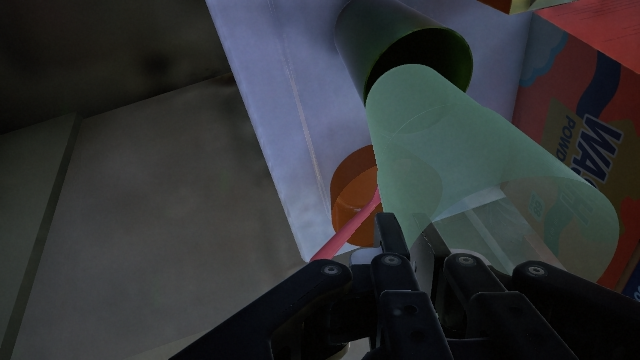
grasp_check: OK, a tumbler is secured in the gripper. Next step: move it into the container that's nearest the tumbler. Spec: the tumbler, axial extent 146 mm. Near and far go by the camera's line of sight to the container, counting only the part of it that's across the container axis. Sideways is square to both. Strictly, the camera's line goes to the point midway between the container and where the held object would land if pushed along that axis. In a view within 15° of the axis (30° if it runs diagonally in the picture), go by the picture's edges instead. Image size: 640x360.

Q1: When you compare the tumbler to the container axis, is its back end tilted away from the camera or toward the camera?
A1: Toward
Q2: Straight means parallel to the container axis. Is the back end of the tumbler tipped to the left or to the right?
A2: left
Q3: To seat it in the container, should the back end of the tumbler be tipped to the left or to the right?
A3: right
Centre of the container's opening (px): (418, 84)
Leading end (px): (405, 103)
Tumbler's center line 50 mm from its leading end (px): (428, 140)
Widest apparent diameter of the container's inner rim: 119 px
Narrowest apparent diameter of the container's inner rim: 89 px
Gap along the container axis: 12.0 mm
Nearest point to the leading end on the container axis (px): (426, 93)
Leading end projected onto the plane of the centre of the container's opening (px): (398, 94)
